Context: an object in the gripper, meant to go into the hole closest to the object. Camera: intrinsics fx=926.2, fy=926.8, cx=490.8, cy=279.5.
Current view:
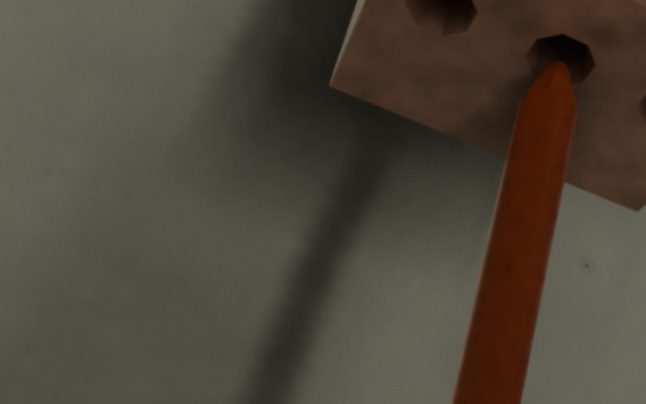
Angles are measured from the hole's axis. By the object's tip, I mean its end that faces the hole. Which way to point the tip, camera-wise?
Away from the camera.
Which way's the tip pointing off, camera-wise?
Toward the camera.
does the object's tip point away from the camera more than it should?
no
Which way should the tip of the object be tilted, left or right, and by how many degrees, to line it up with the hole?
Left, 2 degrees
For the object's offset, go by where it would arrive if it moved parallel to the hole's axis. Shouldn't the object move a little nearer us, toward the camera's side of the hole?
Yes
